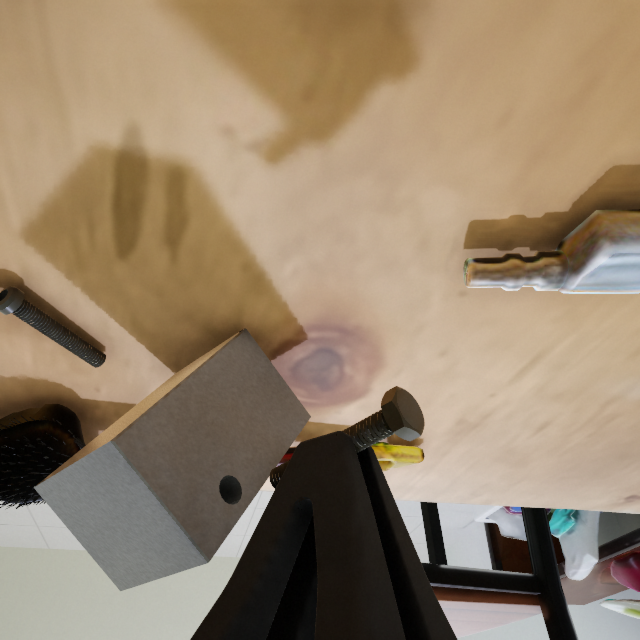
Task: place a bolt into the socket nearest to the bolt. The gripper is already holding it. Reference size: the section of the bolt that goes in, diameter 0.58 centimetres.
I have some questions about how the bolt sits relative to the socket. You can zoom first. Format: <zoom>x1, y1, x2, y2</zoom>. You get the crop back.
<zoom>190, 440, 330, 580</zoom>
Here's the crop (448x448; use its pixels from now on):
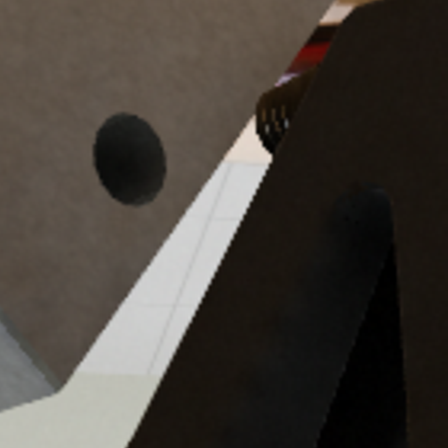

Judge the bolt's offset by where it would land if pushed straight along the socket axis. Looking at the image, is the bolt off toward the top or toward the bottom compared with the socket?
It's off toward the bottom of the image.

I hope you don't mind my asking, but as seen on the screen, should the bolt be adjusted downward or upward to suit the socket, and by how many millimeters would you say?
Upward, 2.3 mm

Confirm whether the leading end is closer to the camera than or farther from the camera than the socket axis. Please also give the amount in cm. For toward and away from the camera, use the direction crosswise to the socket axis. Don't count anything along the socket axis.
closer, 0.45 cm
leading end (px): (279, 128)
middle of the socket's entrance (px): (130, 159)
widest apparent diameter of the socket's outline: 96 px
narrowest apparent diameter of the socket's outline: 70 px
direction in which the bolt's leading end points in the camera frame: [-0.72, 0.50, 0.48]
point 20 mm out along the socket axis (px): (292, 90)
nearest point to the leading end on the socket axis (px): (304, 85)
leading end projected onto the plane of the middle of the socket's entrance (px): (101, 201)
